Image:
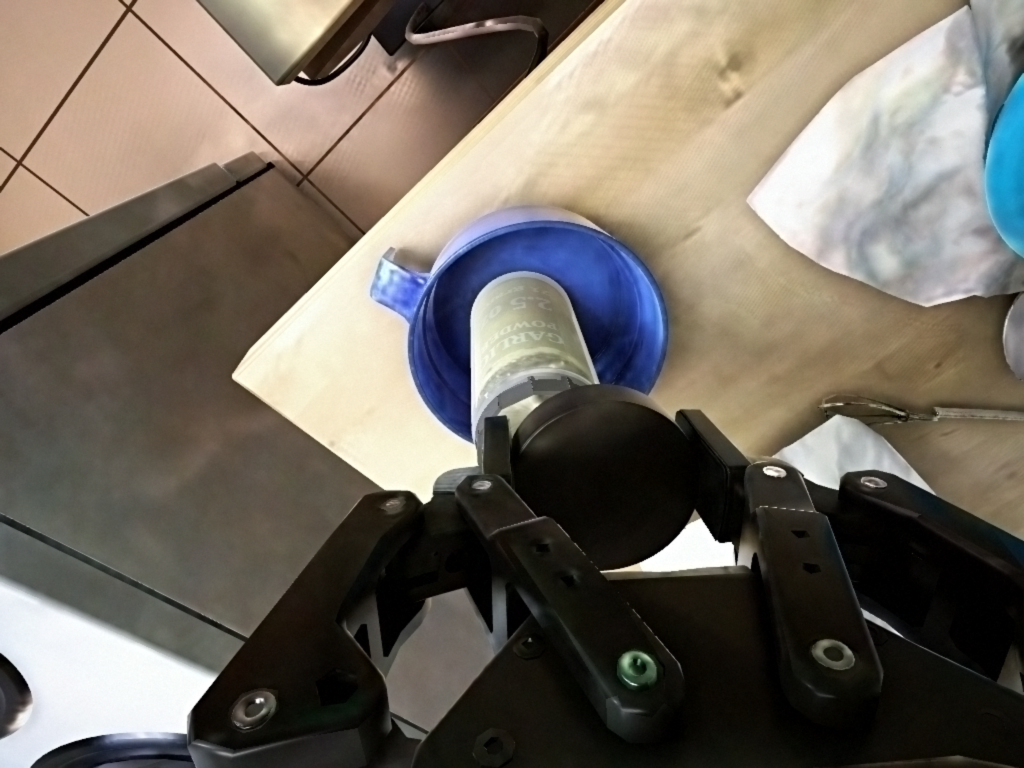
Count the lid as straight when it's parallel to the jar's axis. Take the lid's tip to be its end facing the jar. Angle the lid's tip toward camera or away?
toward
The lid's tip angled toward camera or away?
away
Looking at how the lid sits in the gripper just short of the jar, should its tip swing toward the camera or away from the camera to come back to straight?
Its tip should swing 11° toward the camera.
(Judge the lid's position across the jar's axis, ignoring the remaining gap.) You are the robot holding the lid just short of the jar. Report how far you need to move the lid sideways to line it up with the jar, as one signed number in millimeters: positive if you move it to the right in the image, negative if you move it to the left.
-13.4 mm
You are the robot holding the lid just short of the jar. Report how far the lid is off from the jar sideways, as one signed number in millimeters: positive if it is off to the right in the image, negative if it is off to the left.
+13.4 mm
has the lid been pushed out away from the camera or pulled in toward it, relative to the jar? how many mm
pulled in toward the camera, 7.8 mm
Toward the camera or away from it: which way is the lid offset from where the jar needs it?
Toward
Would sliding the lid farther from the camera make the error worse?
No
